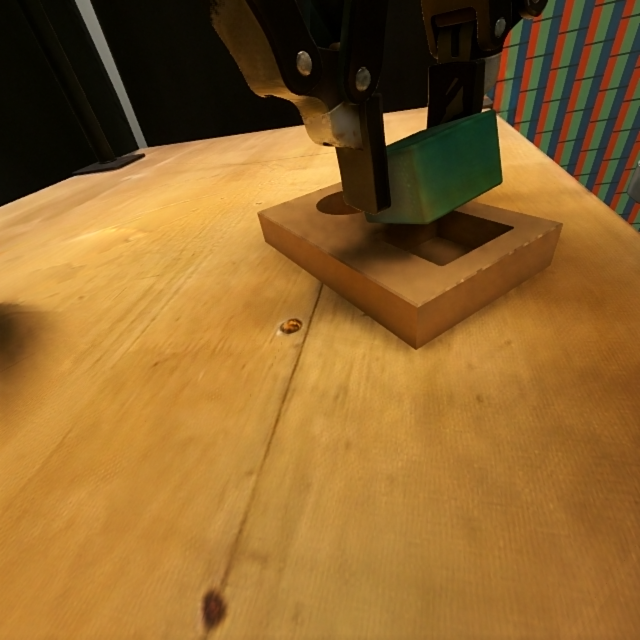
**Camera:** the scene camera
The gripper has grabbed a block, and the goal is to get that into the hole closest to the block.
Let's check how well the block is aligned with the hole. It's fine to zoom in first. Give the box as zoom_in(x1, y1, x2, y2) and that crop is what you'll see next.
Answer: zoom_in(340, 80, 600, 340)
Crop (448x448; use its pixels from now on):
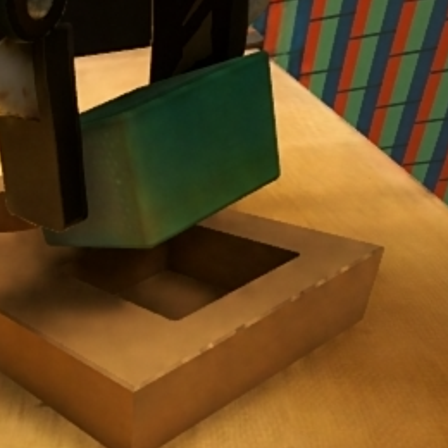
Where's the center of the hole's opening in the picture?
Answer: (172, 261)
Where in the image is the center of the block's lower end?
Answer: (155, 215)
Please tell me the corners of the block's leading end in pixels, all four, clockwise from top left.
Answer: (44, 247), (158, 189), (284, 178), (151, 252)
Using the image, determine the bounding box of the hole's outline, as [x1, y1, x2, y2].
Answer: [54, 217, 303, 322]
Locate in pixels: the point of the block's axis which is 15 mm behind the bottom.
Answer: (142, 150)
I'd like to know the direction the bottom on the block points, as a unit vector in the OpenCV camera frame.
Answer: [0.34, 0.83, 0.45]
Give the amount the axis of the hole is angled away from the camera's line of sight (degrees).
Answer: 64.8°
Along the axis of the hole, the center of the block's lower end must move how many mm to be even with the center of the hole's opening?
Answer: 11.1 mm
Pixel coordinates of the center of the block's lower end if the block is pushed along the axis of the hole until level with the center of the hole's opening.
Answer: (153, 259)
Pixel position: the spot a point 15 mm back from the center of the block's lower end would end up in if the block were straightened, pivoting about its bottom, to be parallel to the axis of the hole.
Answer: (158, 148)
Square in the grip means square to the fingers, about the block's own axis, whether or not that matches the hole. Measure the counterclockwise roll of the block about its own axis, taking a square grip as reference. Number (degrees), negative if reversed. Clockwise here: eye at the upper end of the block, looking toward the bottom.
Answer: -0.6
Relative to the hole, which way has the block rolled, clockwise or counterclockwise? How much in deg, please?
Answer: Clockwise, 1.0°
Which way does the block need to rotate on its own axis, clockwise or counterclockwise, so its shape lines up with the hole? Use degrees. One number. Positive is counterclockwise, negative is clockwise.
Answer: 1.0
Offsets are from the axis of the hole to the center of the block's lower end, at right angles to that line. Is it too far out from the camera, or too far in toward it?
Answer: Too far out from the camera, 1.6 mm.
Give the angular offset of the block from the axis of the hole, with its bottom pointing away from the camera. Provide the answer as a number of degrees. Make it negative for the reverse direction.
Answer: -6.5
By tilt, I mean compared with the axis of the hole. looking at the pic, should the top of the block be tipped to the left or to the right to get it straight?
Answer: right
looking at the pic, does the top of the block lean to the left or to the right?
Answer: left
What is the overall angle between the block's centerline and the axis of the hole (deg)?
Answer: 14.7°
